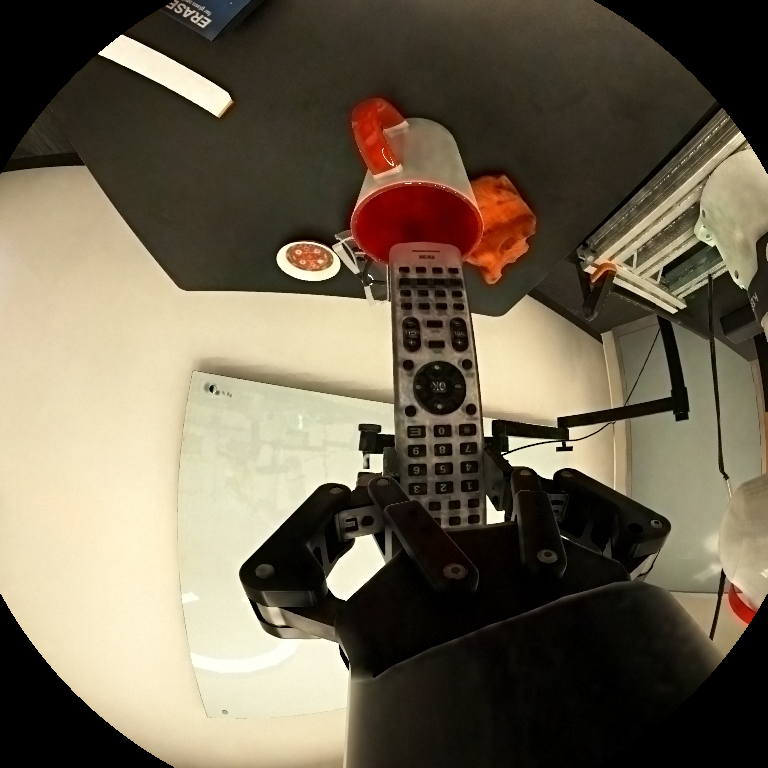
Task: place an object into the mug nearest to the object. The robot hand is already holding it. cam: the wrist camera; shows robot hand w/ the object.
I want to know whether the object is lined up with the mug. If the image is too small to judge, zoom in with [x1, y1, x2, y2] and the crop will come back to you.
[190, 50, 660, 520]
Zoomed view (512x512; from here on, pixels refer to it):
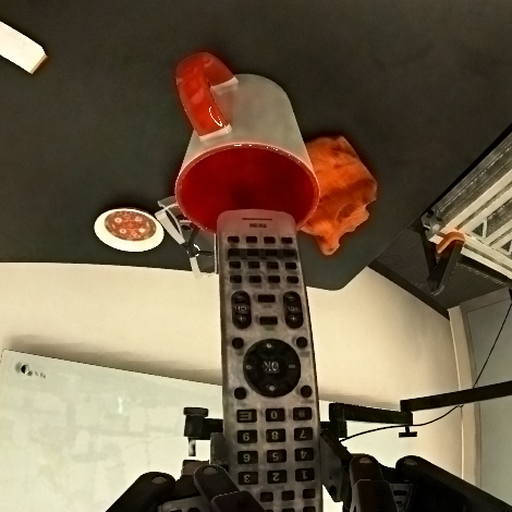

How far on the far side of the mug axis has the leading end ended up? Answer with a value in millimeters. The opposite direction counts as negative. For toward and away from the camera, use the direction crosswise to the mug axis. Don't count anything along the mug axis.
8.6

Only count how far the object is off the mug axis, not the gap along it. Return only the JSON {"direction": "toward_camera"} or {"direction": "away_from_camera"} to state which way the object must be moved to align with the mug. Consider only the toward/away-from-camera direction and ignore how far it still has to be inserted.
{"direction": "toward_camera"}

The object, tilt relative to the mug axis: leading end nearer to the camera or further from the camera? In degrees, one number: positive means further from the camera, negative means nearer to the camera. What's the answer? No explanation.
0

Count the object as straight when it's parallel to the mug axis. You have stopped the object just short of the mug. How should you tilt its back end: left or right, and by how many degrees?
Left, 4°

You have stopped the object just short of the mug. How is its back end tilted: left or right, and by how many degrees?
Right, 4°

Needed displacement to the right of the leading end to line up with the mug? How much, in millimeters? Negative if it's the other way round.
-4.1

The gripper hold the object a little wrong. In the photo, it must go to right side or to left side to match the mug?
Left side
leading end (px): (254, 214)
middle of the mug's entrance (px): (247, 199)
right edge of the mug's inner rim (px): (314, 202)
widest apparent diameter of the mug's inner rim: 136 px
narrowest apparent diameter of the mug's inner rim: 89 px
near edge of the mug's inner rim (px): (245, 147)
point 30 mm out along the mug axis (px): (247, 237)
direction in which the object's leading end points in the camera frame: [-0.02, -0.97, 0.25]
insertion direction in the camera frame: [0.06, -0.97, 0.24]

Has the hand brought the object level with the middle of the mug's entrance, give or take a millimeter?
no
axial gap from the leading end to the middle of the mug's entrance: 5.6 mm
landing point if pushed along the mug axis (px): (253, 208)
